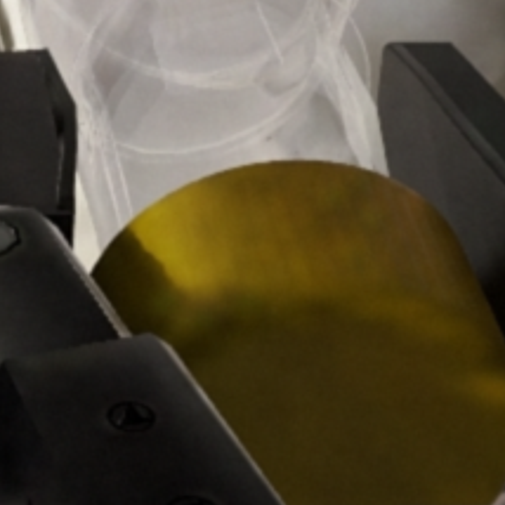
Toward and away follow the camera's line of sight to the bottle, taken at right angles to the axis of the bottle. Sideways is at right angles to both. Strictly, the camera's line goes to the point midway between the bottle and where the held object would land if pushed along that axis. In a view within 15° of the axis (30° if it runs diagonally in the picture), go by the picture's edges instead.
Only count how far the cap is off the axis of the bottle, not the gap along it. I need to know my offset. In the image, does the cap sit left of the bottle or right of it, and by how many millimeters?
Left of it, 1.8 mm

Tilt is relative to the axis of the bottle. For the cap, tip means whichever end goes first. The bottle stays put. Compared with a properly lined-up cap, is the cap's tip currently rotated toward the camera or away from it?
The tip is rotated 5° toward the camera.

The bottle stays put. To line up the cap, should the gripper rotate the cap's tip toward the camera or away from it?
Rotate the tip 5° away from the camera.
